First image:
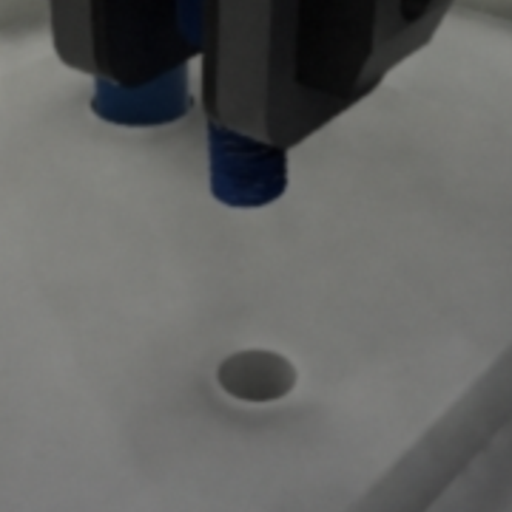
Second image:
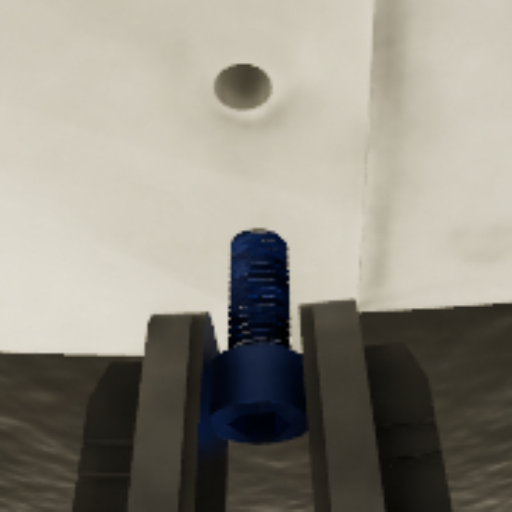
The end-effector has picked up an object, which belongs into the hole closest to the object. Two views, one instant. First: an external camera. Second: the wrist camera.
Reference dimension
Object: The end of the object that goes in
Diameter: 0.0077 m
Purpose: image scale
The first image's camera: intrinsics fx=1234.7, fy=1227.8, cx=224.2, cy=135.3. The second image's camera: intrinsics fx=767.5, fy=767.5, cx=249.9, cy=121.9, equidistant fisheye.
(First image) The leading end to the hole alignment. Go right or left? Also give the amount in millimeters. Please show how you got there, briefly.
Leading end at [249, 188], hole at [257, 373]
Gap along the axis ≈ 28.9 mm
Pushed straight in, it lands at [246, 404]
Its miss has a component of 10.7 px left
Scale that way ≈ 8.69 px/mm
Offset = 10.7 / 8.69 = 1.2 mm
Answer: 1.2 mm right
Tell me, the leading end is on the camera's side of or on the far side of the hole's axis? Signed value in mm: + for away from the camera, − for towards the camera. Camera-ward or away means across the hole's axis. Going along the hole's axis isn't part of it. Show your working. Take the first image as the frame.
The first image: leading end at [249, 188], hole at [257, 373]
The second image: leading end at [259, 245], hole at [243, 88]
Let g be the gap along the axis, d the offset away from the first image's camera, and s the offset to the right in the first image
s ≈ -1.2 mm
In the first image it looks 18.6 mm out along the axis: 0.77 g + 0.64 d = 18.6
In the second image it looks 21.1 mm out along the axis: 0.6 g - 0.59 d - 0.55 s = 21.1
Solving: g = 28.7 mm, d = -5.5 mm
Answer: -5.5
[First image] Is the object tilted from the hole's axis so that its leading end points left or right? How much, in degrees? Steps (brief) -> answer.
Leading end at [249, 188]
10 mm back along its center line: [245, 104]
If it were straight, that would be at [249, 101]
The difference has a component of 4.0 px left
At about 10.24 px/mm, that's 4.0 / 10.24 = 0.4 mm
Its tail end leans asin(0.4 / 10) = 2° that way, so its leading end points right
Answer: 2° right
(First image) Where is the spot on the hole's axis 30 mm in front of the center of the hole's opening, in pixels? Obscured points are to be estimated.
[261, 152]
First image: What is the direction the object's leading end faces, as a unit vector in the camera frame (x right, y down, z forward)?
[0.04, 0.85, 0.53]
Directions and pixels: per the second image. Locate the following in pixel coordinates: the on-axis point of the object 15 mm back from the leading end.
[259, 341]
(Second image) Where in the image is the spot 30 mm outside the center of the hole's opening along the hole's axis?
[239, 227]
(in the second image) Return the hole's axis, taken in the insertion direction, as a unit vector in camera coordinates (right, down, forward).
[0.01, -0.63, 0.78]
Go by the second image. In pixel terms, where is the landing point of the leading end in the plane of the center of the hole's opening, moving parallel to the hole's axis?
[259, 112]
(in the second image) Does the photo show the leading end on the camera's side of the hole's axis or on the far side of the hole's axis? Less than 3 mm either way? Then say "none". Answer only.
Far side
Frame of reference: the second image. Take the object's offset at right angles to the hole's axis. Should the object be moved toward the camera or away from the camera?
toward the camera
